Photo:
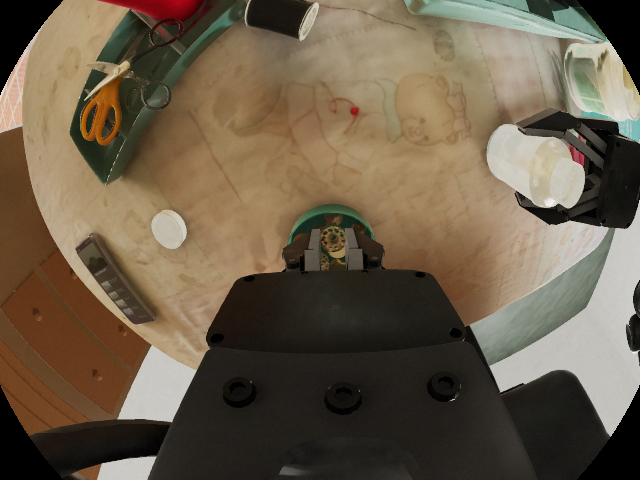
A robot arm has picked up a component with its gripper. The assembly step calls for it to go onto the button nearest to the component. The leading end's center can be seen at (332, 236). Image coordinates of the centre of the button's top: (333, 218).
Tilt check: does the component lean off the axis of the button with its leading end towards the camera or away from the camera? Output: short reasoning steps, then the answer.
If it were straight, the component would be seen about 30° from end-on
It's seen about 14° from end-on
Its back end leans 30 - 14 = 16° towards the camera, so its leading end points away from the camera
Final answer: Away

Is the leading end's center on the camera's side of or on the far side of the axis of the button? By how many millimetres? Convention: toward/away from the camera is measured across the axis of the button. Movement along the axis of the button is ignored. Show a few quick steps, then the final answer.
Leading end at (332, 236), button at (333, 218)
Gap along the axis ≈ 33.9 mm
Pushed straight on, it lands at (331, 217)
Its miss has a component of 0.7 px towards the camera
Scale that way ≈ 0.98 px/mm
Offset = 0.7 / 0.98 = 0.7 mm
Final answer: 0.7 mm to the camera's side
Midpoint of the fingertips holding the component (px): (332, 245)
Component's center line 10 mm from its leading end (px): (332, 239)
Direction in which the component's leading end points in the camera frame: [0.04, -0.26, 0.96]
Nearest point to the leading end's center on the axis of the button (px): (334, 236)
